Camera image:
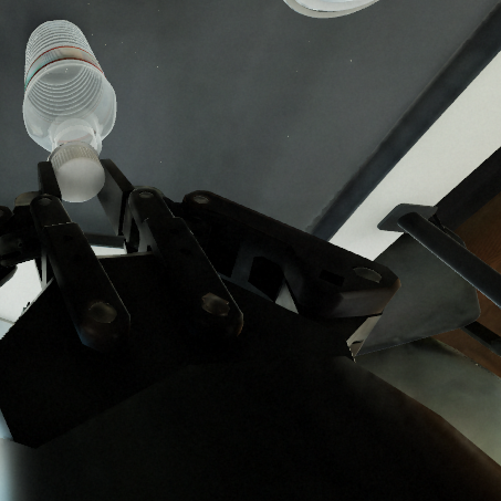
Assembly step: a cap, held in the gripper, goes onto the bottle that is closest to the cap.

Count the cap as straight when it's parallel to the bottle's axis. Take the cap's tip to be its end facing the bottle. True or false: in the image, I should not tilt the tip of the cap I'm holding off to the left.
True

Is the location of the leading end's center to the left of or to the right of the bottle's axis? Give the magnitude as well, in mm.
left, 3.2 mm

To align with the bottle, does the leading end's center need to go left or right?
right

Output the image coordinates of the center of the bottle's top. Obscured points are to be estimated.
(76, 148)

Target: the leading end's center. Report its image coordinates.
(72, 164)

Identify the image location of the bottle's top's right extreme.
(97, 144)

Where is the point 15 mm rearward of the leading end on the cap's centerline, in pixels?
(78, 180)

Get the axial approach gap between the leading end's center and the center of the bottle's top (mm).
11.5 mm

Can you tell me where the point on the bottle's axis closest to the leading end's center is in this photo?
(78, 159)

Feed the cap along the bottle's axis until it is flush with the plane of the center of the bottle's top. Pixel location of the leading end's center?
(70, 152)

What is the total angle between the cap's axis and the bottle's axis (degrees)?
6°
